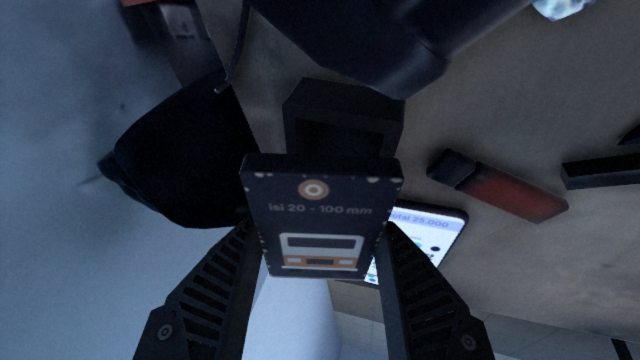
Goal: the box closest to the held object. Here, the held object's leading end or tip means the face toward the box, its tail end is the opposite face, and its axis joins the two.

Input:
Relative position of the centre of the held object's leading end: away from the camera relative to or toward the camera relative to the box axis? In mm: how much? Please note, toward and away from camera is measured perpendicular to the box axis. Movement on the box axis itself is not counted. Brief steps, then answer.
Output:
Leading end at [319, 224], box at [334, 179]
Gap along the axis ≈ 34.8 mm
Pushed straight on, it lands at [335, 177]
Its miss has a component of 2.8 px toward the camera
Scale that way ≈ 1.1 px/mm
Offset = 2.8 / 1.1 = 2.5 mm
Answer: toward, 2.5 mm

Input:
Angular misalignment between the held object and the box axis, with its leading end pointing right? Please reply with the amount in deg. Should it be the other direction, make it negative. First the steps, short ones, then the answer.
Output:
Leading end at [319, 224]
10 mm back along its center line: [318, 242]
If it were straight, that would be at [313, 241]
The difference has a component of 4.9 px right
At about 2.06 px/mm, that's 4.9 / 2.06 = 2.4 mm
Its tail end leans asin(2.4 / 10) = 14° that way, so its leading end points left
Answer: -14

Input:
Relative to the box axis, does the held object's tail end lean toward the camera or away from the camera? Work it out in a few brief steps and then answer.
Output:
Leading end at [319, 224]
10 mm back along its center line: [318, 242]
If it were straight, that would be at [313, 241]
The difference has a component of 0.5 px toward the camera
At about 0.97 px/mm, that's 0.5 / 0.97 = 0.5 mm
Its tail end leans asin(0.5 / 10) = 3° that way, so its leading end points away from the camera
Answer: toward

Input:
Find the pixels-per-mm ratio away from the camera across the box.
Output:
1.1

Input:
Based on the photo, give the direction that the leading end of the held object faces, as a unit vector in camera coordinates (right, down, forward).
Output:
[0.03, -0.73, 0.68]
